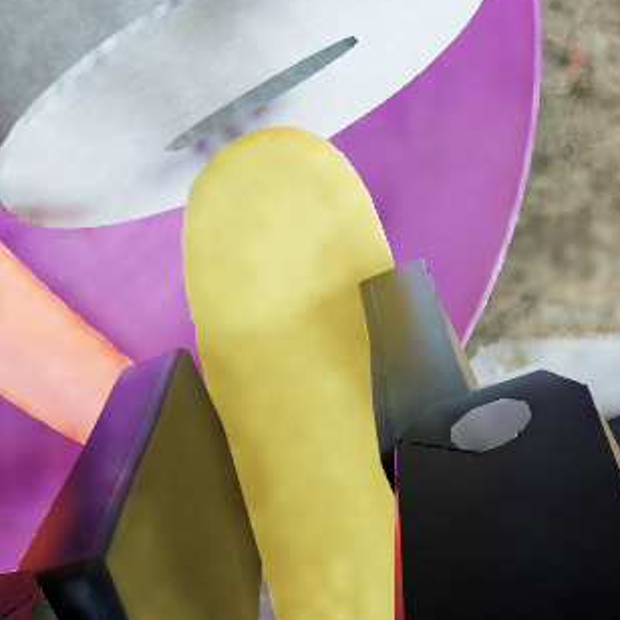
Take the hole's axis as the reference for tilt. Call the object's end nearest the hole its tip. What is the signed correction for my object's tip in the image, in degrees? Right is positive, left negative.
-11°
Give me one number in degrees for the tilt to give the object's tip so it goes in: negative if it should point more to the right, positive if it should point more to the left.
+11°
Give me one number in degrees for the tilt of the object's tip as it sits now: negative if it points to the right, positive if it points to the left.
-11°
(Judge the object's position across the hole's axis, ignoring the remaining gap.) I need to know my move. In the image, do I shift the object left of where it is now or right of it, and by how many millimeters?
Right of it, 3.0 mm
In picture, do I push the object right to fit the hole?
Yes
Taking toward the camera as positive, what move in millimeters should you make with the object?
5.7 mm
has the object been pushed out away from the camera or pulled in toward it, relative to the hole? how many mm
pushed out away from the camera, 5.7 mm
